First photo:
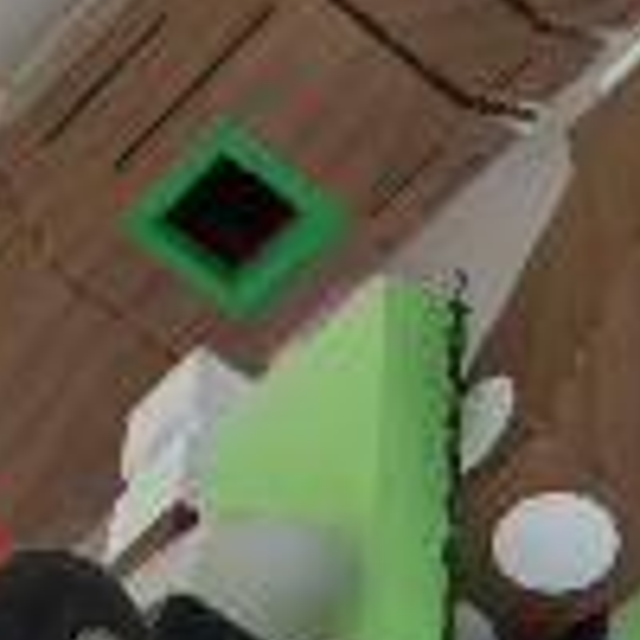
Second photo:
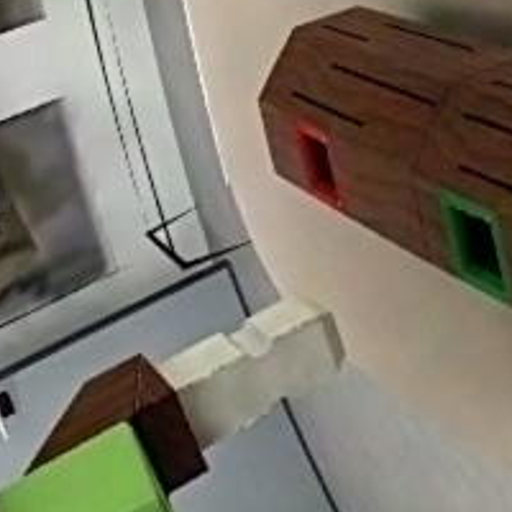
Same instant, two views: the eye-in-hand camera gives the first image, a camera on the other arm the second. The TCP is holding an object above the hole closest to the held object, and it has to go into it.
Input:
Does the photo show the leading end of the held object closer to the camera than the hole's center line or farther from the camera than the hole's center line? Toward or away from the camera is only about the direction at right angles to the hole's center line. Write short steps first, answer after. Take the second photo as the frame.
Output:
The second photo: leading end at [329, 326], hole at [475, 247]
The first photo: leading end at [208, 392], hole at [229, 219]
Let g be the gap along the axis, d the offset away from the second photo's camera, and s the offset downward in the second photo
s ≈ 0.3 mm
In the second photo it looks 31.6 mm out along the axis: 0.9 g + 0.44 d = 31.6
In the first photo it looks 19.3 mm out along the axis: 0.51 g + 0.85 d + 0.08 s = 19.3
Solving: g = 34.0 mm, d = 2.3 mm
Final answer: Farther
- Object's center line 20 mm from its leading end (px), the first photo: [194, 505]
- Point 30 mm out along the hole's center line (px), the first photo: [212, 356]
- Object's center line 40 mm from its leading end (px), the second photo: [145, 426]
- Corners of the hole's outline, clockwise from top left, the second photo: [448, 205], [488, 224], [503, 290], [463, 269]
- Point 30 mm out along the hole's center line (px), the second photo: [350, 313]
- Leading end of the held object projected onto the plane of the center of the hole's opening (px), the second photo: [472, 251]
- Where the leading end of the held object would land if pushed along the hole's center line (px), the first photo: [228, 234]
